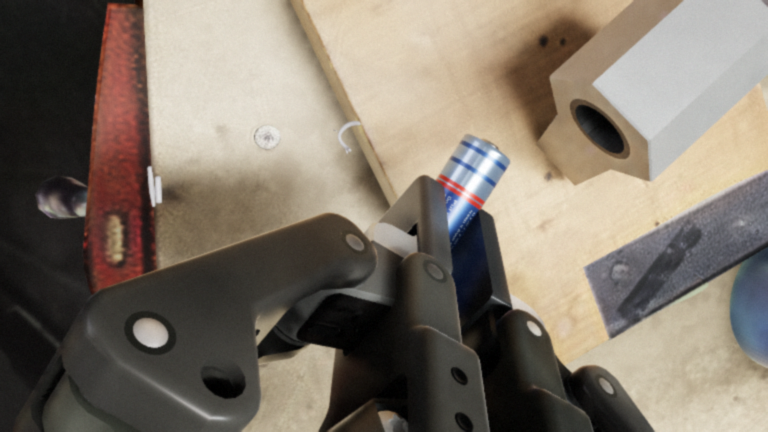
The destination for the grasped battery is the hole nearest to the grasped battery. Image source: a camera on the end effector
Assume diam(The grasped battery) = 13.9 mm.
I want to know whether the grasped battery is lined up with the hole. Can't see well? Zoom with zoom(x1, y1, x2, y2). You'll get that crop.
zoom(380, 0, 650, 270)
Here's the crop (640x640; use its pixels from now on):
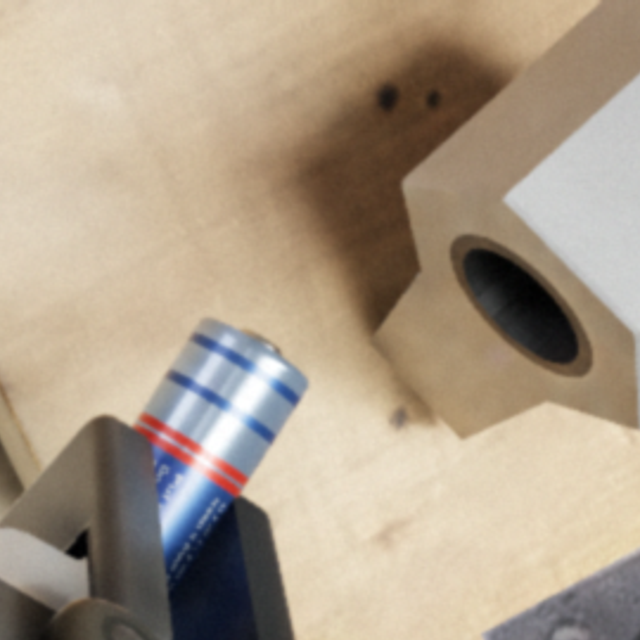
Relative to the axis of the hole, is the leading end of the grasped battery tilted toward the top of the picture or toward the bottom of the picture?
up
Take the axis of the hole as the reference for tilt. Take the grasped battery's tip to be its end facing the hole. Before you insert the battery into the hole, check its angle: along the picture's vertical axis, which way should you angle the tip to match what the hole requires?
Down
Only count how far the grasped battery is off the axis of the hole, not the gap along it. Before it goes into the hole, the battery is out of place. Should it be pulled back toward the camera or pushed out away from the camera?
Pushed out
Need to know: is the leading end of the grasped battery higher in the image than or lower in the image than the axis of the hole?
higher
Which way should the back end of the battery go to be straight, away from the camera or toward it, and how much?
Toward the camera, 8 degrees.
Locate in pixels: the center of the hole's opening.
[519, 306]
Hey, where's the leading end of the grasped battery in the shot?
[262, 339]
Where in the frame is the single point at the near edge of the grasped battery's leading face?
[268, 333]
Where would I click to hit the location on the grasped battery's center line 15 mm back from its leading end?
[187, 457]
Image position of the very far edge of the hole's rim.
[496, 323]
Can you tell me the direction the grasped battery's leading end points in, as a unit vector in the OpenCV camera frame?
[0.53, -0.84, -0.05]
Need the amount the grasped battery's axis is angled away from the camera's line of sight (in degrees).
83°
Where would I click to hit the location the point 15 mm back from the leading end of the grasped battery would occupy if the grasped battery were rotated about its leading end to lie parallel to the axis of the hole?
[160, 431]
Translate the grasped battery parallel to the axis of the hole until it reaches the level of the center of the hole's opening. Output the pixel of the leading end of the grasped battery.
[430, 188]
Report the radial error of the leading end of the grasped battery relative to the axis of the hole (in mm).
16.8 mm
